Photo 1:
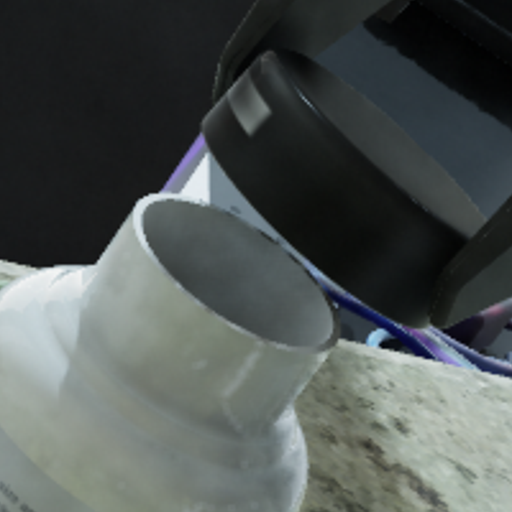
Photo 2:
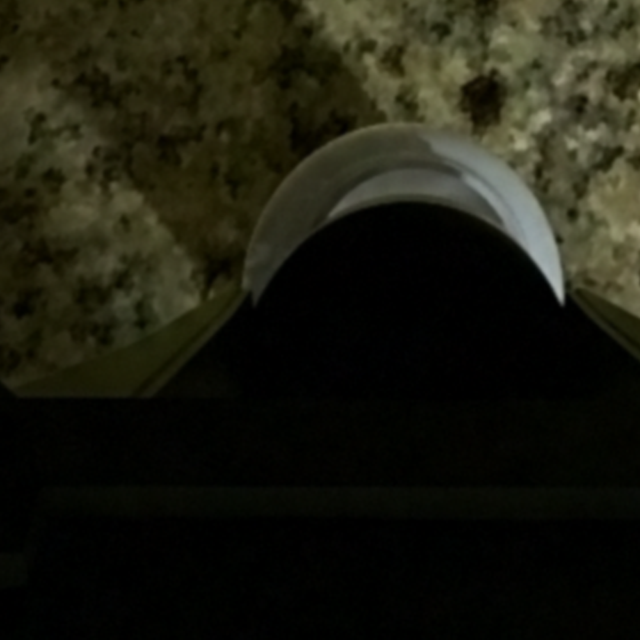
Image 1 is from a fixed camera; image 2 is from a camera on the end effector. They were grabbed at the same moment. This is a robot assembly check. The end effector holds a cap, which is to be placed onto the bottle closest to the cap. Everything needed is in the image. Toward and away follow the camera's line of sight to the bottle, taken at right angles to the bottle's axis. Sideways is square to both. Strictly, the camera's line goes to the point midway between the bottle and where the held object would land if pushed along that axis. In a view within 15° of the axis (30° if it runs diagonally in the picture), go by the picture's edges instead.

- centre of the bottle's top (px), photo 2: (414, 278)

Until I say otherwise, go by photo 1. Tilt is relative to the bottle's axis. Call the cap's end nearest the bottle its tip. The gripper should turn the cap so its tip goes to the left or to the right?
So the tip goes to the right.

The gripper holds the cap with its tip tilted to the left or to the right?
The tip is tilted to the left.
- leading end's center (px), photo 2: (408, 358)
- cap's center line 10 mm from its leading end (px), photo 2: (408, 376)
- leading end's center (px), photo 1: (314, 224)
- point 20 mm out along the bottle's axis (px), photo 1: (321, 153)

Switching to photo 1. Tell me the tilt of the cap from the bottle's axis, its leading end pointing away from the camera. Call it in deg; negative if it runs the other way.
-10
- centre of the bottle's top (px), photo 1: (238, 271)

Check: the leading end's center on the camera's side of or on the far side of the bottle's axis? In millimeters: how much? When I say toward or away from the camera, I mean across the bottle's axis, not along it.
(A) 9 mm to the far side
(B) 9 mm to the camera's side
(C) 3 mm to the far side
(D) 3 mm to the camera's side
A
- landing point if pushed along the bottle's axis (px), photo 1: (282, 269)
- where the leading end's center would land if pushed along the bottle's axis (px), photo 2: (405, 358)
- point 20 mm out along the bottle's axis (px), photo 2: (424, 269)
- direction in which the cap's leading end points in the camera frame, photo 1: [-0.64, 0.71, 0.29]

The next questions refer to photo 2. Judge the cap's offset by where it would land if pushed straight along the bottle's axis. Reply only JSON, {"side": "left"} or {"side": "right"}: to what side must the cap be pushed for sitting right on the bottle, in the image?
{"side": "right"}

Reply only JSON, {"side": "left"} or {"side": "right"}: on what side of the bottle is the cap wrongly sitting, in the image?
{"side": "left"}
